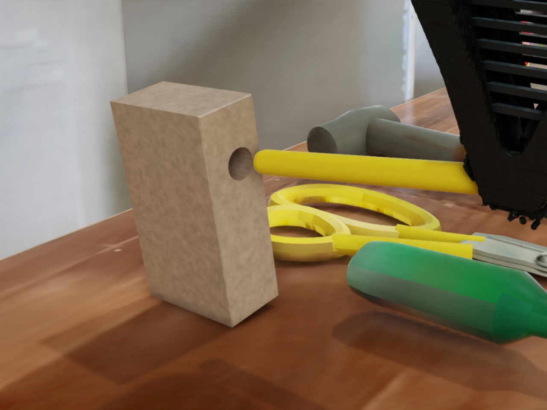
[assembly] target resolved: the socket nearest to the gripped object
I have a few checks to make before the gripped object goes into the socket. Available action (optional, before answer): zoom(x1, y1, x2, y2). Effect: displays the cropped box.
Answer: zoom(200, 90, 330, 220)
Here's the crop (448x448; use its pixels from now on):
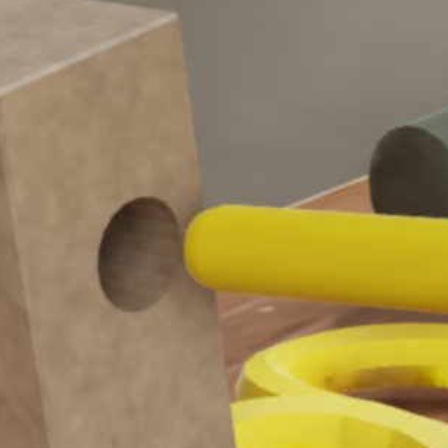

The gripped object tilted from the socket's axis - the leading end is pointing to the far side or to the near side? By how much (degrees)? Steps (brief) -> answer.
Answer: If it were straight, the gripped object would be seen about 49° from end-on
It's seen about 48° from end-on
Its tail end leans 49 - 48 = 1° to the near side, so its leading end points to the far side
Answer: 1° to the far side

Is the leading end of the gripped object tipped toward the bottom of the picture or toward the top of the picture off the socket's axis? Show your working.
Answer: Leading end at (201, 246)
10 mm back along its center line: (285, 253)
If it were straight, that would be at (285, 264)
The difference has a component of 10.5 px toward the top of the picture
At about 11.32 px/mm, that's 10.5 / 11.32 = 0.9 mm
Its tail end leans asin(0.9 / 10) = 5° that way, so its leading end points toward the bottom of the picture
Answer: down

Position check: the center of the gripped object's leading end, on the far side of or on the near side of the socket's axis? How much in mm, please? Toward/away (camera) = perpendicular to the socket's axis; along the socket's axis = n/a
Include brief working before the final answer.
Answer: Leading end at (201, 246), socket at (140, 254)
Gap along the axis ≈ 8.0 mm
Pushed straight in, it lands at (137, 233)
Its miss has a component of 6.6 px to the near side
Scale that way ≈ 7.27 px/mm
Offset = 6.6 / 7.27 = 0.9 mm
Answer: 0.9 mm to the near side

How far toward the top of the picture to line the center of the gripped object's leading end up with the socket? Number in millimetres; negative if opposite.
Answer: -1.9

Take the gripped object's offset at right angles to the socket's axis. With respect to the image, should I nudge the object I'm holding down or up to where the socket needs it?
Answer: down

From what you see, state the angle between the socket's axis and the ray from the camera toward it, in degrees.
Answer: 48

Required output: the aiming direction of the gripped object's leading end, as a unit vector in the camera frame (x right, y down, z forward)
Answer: [-0.76, -0.10, 0.65]

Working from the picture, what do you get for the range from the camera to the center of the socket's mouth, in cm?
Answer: 25.8 cm
